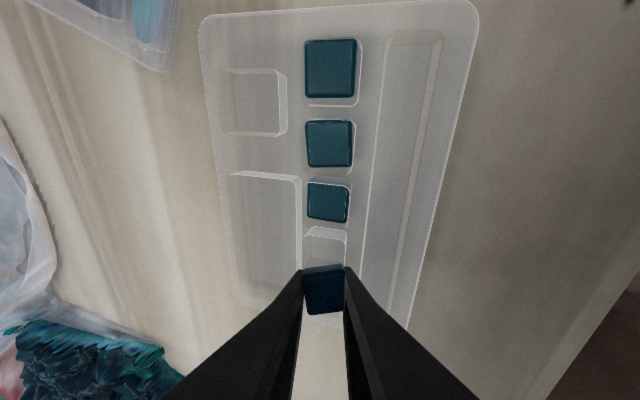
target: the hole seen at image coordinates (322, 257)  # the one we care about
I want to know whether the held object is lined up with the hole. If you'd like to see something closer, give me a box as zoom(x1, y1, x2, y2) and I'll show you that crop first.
zoom(260, 210, 390, 340)
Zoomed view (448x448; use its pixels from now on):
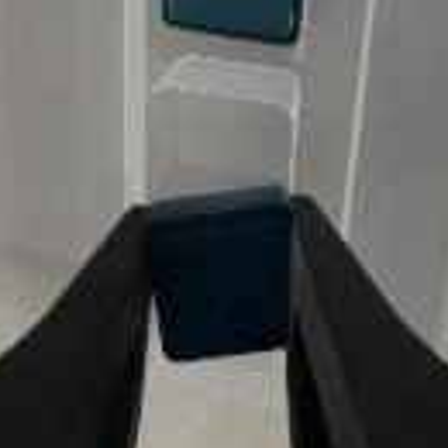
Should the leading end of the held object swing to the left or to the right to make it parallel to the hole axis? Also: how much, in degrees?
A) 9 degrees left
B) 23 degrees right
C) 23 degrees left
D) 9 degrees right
D
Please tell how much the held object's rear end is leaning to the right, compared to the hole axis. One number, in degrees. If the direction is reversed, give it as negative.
9
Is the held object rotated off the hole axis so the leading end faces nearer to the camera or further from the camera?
further
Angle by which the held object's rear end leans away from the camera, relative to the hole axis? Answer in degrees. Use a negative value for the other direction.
-17
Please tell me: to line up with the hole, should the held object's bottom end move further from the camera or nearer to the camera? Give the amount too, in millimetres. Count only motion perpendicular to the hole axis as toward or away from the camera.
8.3 mm nearer
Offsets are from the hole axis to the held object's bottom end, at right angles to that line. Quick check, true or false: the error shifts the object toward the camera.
False
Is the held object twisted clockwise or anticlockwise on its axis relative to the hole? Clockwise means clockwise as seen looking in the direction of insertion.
anticlockwise
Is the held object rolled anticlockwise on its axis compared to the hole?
yes
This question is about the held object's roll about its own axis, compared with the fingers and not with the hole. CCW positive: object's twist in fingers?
+10°
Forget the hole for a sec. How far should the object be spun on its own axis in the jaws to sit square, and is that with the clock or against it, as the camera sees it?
10 degrees with the clock
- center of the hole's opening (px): (216, 163)
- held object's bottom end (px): (227, 253)
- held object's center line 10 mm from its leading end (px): (228, 291)
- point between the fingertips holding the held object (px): (219, 232)
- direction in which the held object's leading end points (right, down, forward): [0.01, -0.14, 0.99]
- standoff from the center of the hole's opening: 7.4 mm
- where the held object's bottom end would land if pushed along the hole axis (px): (238, 219)
